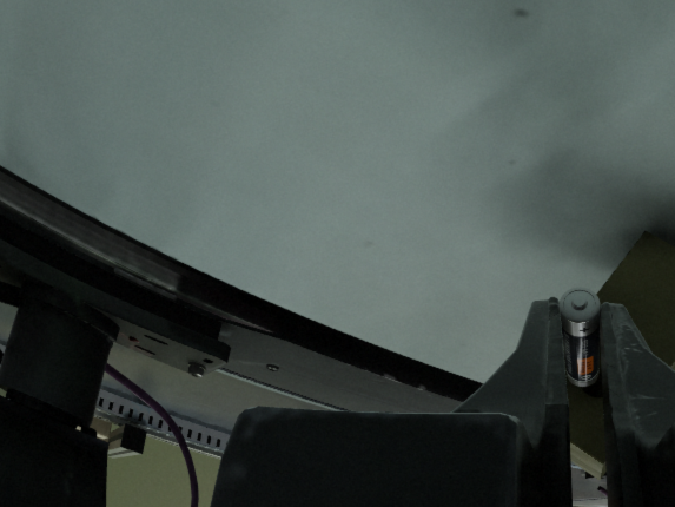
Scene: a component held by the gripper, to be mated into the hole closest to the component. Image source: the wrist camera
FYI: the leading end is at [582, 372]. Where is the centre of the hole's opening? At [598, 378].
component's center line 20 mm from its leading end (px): [581, 344]
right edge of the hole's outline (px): [618, 379]
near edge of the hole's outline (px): [597, 397]
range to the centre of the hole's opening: 18.4 cm
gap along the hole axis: 6.9 mm
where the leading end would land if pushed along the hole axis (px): [582, 379]
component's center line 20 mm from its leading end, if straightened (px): [582, 349]
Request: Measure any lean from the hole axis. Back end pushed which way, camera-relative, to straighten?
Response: Toward the camera.
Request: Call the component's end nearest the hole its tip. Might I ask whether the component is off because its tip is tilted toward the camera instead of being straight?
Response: Yes
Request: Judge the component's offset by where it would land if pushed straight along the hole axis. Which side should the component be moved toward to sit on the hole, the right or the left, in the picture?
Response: right
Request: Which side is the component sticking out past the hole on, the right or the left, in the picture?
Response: left
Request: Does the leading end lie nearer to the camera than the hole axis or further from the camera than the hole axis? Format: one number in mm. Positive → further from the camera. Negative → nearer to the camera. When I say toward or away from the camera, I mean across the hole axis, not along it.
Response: -0.4
